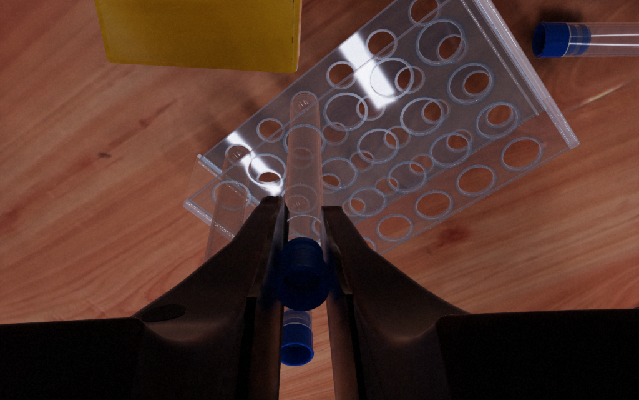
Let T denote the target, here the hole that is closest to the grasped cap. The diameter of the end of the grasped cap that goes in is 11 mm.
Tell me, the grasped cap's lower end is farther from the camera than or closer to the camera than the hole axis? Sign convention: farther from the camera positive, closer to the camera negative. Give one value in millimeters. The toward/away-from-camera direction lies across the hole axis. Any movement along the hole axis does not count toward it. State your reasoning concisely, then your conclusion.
Leading end at (302, 252), hole at (303, 230)
Gap along the axis ≈ 11.6 mm
Pushed straight in, it lands at (302, 222)
Its miss has a component of 7.9 px closer to the camera
Scale that way ≈ 2.56 px/mm
Offset = 7.9 / 2.56 = 3.1 mm
So: -3.1

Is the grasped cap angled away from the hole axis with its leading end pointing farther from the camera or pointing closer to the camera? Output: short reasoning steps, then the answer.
If it were straight, the grasped cap would be seen about 46° from end-on
It's seen about 32° from end-on
Its rear end leans 46 - 32 = 14° closer to the camera, so its leading end points farther from the camera
So: Farther

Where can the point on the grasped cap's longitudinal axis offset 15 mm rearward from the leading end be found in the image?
(302, 285)

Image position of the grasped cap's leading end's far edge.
(301, 269)

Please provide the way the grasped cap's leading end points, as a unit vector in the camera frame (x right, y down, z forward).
[-0.03, -0.43, 0.90]

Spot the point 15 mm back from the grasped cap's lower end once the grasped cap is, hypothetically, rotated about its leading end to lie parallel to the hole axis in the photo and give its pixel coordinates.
(301, 297)
